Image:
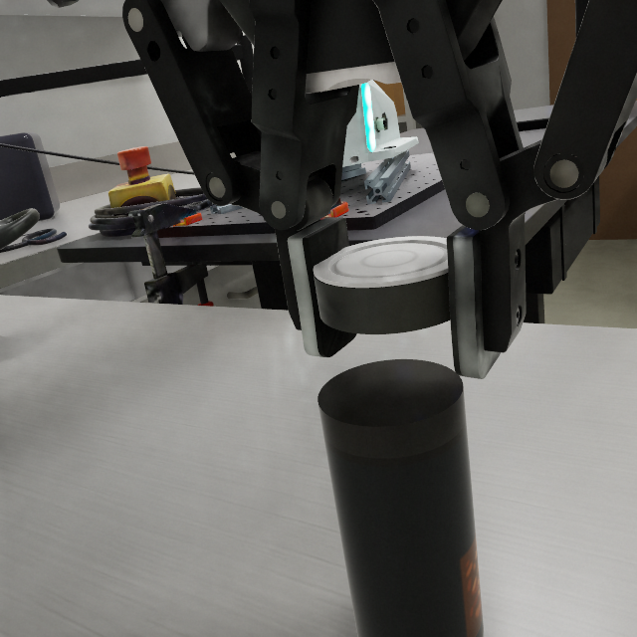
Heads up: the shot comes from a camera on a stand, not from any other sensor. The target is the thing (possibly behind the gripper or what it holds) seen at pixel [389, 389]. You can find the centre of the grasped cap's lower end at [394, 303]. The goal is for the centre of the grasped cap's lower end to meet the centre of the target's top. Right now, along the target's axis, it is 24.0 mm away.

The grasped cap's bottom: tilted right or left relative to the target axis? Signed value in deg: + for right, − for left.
0
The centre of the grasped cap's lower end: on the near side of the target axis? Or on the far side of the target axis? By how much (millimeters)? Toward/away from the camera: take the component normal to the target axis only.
2.0 mm to the far side
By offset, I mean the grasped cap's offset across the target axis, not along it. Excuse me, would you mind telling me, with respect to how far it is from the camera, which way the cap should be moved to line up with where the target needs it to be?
Nearer the camera
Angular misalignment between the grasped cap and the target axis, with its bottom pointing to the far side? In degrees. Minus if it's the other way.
+1
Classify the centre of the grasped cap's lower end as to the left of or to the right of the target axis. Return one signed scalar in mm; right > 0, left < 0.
+4.4
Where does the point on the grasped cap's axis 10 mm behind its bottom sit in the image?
[390, 268]
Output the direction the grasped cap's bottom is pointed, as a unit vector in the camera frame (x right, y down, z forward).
[0.15, 0.92, 0.35]
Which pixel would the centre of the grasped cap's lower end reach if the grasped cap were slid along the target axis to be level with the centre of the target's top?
[404, 384]
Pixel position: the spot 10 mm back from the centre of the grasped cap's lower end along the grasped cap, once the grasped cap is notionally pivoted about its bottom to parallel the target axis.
[390, 268]
